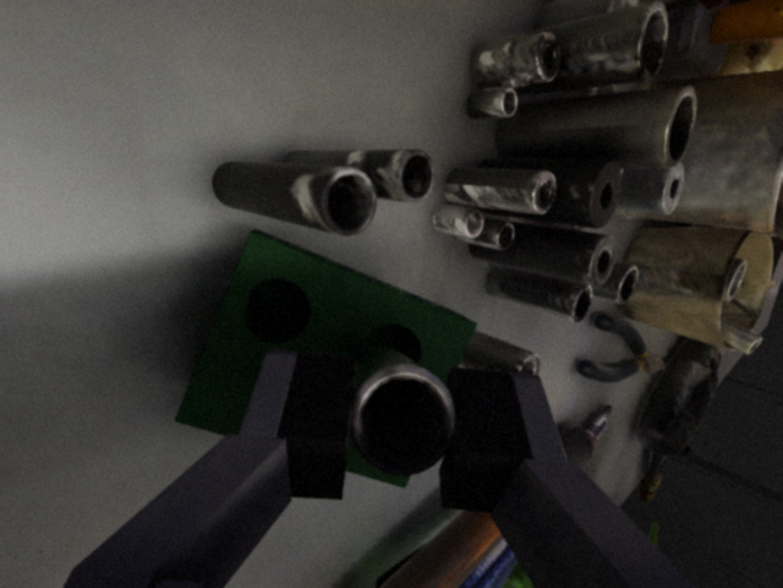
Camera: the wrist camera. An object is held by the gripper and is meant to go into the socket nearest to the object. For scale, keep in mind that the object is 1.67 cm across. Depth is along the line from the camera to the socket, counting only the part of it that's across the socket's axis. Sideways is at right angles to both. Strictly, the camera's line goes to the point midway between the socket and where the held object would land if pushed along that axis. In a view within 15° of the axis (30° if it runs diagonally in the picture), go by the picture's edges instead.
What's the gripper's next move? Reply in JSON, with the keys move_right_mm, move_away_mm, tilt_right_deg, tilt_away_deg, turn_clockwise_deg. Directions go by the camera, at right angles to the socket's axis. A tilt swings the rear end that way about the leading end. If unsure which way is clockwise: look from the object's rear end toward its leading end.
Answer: {"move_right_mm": 5.5, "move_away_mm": -3.2, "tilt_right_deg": 0, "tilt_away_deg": 15, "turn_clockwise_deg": 0}

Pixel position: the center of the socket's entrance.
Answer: (391, 354)

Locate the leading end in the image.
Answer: (382, 374)

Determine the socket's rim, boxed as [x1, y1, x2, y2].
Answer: [360, 323, 421, 383]

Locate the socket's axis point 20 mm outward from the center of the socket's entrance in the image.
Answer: (406, 375)

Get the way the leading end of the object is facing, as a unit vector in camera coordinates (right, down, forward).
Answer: [-0.07, 0.08, 0.99]

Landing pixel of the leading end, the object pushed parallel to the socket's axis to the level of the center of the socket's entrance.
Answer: (381, 372)

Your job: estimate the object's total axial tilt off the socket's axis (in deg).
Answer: 15°
